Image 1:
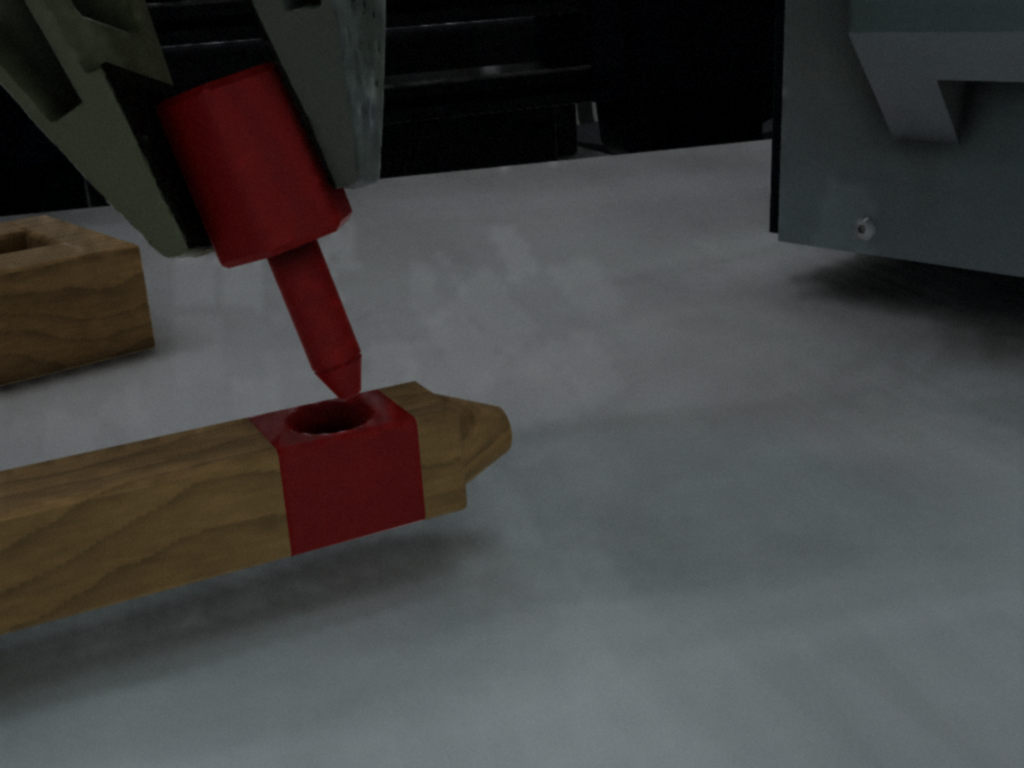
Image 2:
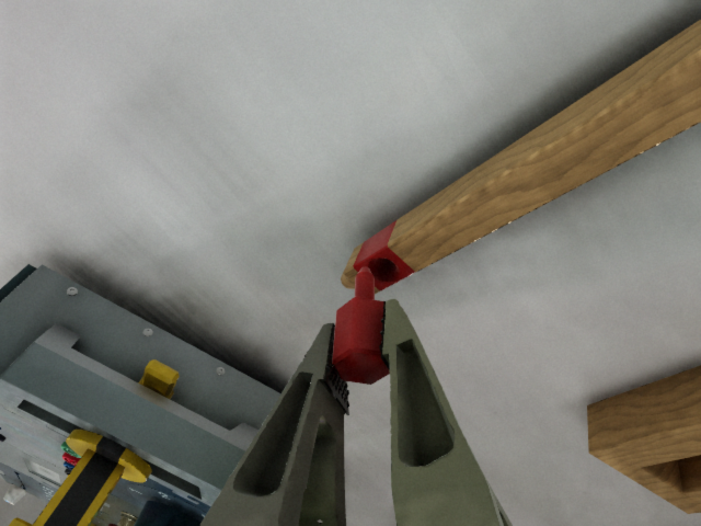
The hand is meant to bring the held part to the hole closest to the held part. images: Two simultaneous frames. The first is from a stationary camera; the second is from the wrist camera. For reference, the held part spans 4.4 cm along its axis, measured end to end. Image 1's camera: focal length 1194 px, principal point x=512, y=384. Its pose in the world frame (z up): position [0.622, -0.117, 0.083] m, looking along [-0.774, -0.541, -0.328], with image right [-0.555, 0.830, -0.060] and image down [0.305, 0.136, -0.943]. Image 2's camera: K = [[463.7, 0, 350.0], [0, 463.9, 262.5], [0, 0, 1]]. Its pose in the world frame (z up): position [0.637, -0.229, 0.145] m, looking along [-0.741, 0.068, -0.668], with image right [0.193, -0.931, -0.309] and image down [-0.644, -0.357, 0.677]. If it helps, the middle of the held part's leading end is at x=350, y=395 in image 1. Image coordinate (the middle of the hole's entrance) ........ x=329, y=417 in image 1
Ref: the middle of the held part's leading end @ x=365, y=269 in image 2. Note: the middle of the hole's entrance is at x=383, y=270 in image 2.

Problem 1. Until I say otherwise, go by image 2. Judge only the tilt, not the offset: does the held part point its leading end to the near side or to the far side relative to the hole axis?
far side
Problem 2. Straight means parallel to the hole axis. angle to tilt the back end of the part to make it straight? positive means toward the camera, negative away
-7°
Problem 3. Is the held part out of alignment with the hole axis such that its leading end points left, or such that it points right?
left
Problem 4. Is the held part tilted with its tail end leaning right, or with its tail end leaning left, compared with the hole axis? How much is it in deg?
right, 15°
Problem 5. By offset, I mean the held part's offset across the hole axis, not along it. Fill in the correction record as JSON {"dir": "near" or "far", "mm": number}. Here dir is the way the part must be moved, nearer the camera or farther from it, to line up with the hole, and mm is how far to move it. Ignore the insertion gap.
{"dir": "far", "mm": 2.1}
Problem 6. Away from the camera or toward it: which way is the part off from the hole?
toward
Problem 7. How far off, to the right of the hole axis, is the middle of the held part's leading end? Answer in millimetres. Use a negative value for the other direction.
-6.7
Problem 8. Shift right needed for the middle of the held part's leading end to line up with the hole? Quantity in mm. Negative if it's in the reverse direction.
6.7
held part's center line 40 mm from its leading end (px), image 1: x=236, y=110
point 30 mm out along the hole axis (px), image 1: x=304, y=207
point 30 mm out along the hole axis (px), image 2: x=360, y=331
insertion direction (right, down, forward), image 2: [0.31, -0.68, 0.67]
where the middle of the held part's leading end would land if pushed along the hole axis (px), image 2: x=368, y=260
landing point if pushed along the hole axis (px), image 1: x=354, y=429
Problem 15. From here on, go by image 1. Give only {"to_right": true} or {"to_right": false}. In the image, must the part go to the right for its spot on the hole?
{"to_right": false}
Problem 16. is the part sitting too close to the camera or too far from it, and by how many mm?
too close to the camera, 6.2 mm
